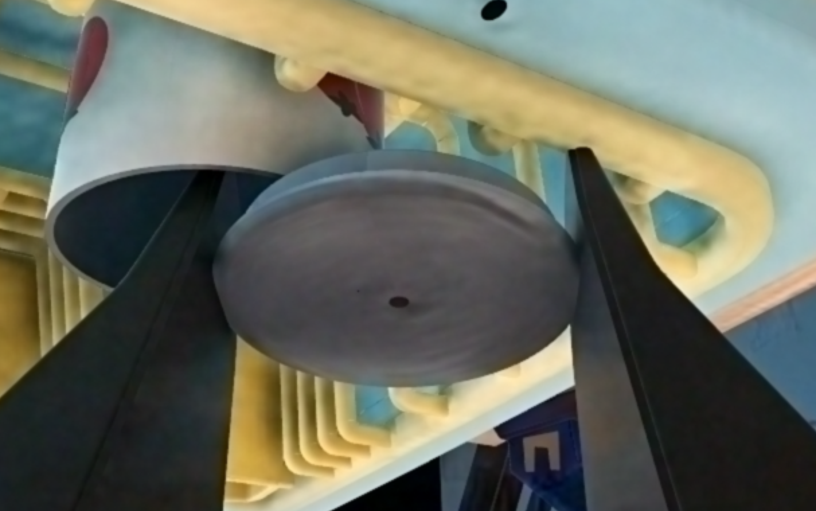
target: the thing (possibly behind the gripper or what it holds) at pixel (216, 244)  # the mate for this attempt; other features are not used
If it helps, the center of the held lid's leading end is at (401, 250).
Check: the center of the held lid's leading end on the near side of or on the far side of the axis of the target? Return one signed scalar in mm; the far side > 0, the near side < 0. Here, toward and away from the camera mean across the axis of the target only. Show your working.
Leading end at (401, 250), target at (216, 244)
Gap along the axis ≈ 5.9 mm
Pushed straight in, it lands at (400, 210)
Its miss has a component of 38.5 px to the near side
Scale that way ≈ 3.51 px/mm
Offset = 38.5 / 3.51 = 11.0 mm
Answer: -11.0

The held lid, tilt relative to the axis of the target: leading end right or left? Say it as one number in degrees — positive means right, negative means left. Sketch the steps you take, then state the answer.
Leading end at (401, 250)
10 mm back along its center line: (399, 318)
If it were straight, that would be at (401, 323)
The difference has a component of 3.6 px left
At about 8.12 px/mm, that's 3.6 / 8.12 = 0.4 mm
Its back end leans asin(0.4 / 10) = 2° that way, so its leading end points right
Answer: 2

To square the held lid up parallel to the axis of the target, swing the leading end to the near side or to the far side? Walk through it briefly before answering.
If it were straight, the held lid would be seen about 63° from end-on
It's seen about 55° from end-on
Its back end leans 63 - 55 = 8° to the near side, so its leading end points to the far side
Answer: near side

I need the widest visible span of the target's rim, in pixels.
320

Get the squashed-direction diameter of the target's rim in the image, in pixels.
142

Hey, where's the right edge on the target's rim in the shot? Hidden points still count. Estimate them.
(372, 247)

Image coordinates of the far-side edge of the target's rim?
(222, 308)

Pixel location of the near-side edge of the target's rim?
(208, 164)

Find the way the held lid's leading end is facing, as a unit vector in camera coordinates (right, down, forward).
[-0.03, -0.73, 0.68]

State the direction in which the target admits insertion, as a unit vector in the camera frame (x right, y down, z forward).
[-0.05, -0.82, 0.56]

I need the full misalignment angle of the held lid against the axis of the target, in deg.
9
